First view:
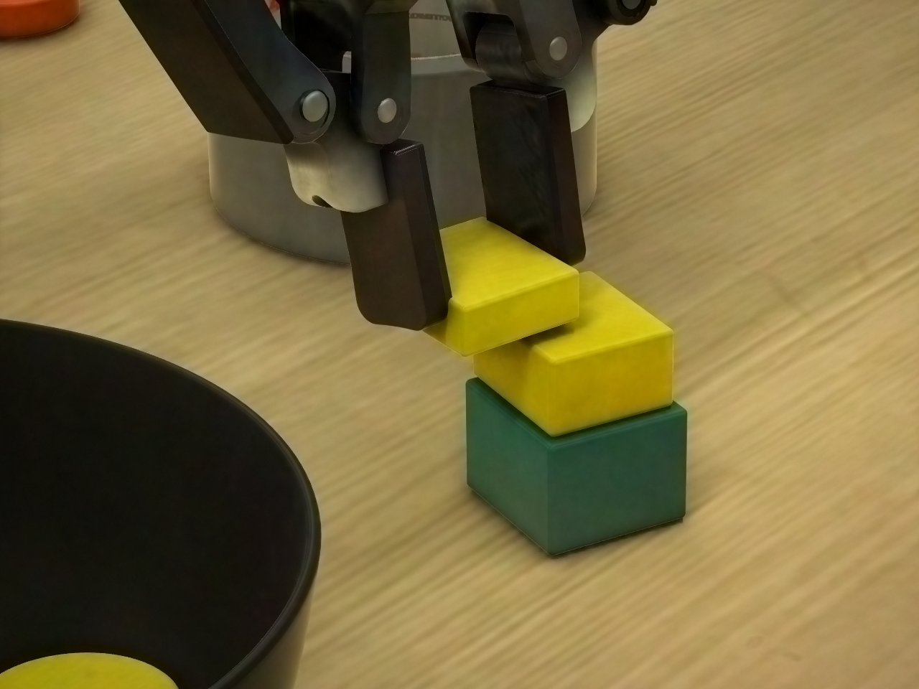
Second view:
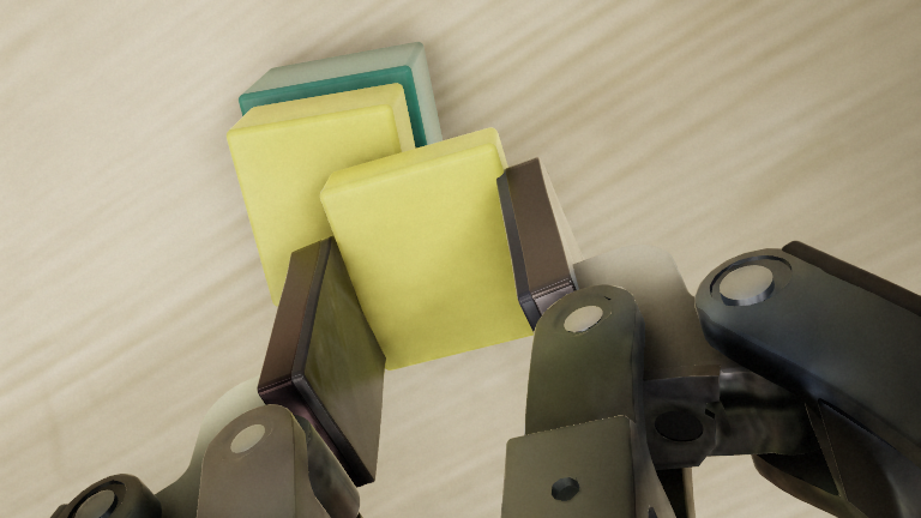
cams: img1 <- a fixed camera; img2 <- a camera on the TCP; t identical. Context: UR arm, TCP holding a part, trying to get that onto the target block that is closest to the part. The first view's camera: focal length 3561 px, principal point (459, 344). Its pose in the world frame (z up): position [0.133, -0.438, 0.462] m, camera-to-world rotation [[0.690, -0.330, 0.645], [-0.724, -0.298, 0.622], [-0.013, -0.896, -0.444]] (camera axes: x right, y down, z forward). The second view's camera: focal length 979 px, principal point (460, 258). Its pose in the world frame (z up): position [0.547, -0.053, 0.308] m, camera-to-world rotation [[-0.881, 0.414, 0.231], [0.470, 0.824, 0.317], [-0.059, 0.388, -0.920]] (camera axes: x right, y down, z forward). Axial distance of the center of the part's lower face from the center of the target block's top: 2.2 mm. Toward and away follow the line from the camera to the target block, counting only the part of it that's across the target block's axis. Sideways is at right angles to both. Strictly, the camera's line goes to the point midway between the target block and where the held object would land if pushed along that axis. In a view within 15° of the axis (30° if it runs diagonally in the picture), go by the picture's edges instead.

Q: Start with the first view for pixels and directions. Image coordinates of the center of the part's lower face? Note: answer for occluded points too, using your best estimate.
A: (474, 310)
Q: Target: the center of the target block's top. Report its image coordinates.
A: (572, 313)
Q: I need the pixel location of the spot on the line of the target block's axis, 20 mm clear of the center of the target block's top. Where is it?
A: (572, 220)
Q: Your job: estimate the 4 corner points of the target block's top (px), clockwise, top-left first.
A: (469, 298), (591, 267), (676, 329), (551, 361)
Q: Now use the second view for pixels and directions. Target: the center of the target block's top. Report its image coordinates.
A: (328, 212)
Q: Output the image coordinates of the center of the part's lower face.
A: (441, 239)
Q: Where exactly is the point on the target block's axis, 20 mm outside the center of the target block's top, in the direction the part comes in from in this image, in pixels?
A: (303, 258)
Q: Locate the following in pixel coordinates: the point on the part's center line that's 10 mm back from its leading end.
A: (437, 262)
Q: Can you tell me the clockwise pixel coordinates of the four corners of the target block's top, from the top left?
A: (221, 131), (391, 103), (430, 288), (272, 310)
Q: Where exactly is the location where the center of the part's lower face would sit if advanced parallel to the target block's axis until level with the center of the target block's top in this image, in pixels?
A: (442, 234)
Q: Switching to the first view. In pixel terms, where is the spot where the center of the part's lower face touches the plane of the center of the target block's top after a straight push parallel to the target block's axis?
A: (474, 320)
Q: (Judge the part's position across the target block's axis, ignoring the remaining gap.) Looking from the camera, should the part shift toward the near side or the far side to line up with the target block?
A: Far side
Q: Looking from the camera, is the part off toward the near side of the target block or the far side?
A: Near side
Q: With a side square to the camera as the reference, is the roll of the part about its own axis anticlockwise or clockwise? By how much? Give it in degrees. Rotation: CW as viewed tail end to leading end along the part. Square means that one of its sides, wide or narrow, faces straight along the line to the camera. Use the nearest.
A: Anticlockwise, 35.2°
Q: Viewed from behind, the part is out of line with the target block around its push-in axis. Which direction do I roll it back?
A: Clockwise
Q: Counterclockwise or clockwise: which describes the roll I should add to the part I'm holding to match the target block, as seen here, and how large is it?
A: Clockwise, 6.8°.
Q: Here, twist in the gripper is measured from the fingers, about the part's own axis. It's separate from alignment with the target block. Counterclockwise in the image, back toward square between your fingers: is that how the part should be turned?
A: Yes
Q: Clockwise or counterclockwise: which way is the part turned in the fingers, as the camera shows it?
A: clockwise
